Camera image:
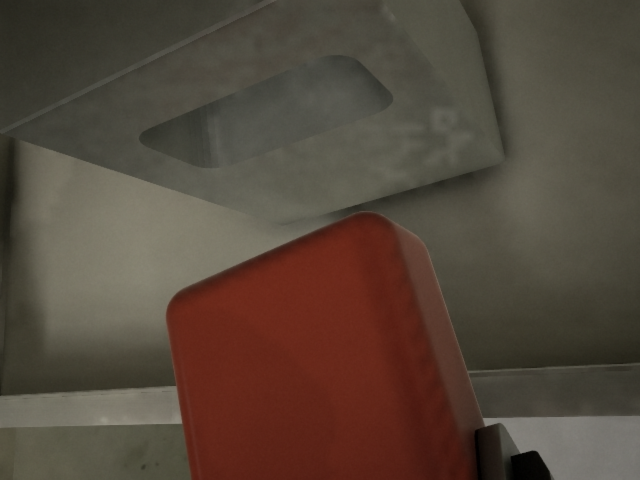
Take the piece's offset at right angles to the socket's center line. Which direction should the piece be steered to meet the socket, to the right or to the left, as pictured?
It should be steered to the left.
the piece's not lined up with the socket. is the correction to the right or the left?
to the left
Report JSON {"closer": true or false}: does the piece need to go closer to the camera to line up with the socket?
{"closer": true}
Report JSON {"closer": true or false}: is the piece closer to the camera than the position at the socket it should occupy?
{"closer": false}
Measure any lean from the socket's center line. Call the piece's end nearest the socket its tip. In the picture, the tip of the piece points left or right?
left
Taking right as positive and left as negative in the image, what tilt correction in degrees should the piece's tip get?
6°
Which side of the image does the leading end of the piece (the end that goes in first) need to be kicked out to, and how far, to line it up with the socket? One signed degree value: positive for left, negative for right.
-6°
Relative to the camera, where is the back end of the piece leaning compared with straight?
Toward the camera
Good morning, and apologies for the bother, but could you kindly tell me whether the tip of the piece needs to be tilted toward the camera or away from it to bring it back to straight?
Toward
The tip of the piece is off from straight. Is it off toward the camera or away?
away
